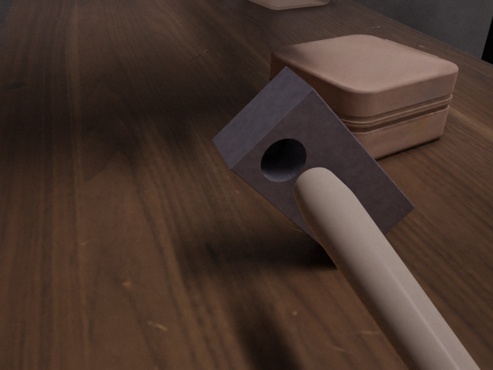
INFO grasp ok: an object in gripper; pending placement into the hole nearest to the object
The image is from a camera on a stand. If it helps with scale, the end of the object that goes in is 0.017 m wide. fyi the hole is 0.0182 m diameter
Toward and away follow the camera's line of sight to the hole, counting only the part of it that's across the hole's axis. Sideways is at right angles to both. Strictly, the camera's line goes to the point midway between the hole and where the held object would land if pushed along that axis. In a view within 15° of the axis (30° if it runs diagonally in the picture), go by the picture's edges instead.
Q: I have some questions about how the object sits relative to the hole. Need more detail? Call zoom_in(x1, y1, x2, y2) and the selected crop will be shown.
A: zoom_in(170, 30, 470, 330)
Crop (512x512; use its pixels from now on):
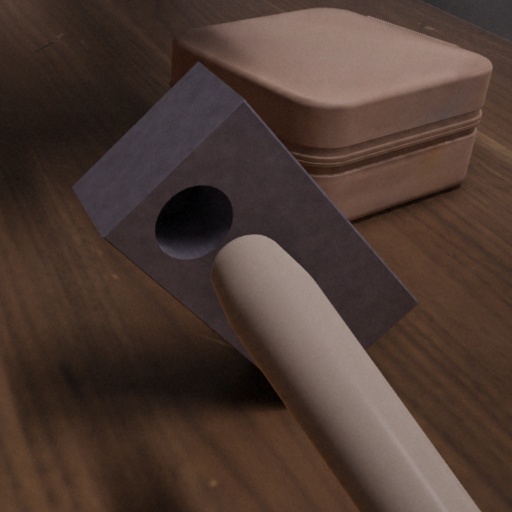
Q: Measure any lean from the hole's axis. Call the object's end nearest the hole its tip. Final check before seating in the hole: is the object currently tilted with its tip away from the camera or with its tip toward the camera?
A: It is tilted with its tip 6° toward the camera.
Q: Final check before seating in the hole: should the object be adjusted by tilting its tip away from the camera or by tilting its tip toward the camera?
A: It should be adjusted by tilting its tip 6° away from the camera.
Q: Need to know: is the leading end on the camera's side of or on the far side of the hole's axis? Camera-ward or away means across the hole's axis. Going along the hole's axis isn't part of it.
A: Camera's side
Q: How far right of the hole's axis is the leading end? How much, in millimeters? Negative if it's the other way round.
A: 2.6
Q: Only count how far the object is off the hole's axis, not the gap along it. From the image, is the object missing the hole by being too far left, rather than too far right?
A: No
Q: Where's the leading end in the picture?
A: (239, 257)
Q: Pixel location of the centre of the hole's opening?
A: (194, 223)
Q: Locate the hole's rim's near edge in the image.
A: (172, 196)
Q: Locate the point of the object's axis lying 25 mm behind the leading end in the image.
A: (300, 344)
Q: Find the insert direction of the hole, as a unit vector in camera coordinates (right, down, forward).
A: [-0.32, -0.51, 0.80]
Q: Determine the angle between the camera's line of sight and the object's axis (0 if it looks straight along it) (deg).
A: 47
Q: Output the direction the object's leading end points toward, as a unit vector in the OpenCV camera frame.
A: [-0.33, -0.60, 0.73]
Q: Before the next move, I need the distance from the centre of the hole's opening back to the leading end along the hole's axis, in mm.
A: 22.6
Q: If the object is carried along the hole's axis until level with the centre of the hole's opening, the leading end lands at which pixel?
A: (195, 205)
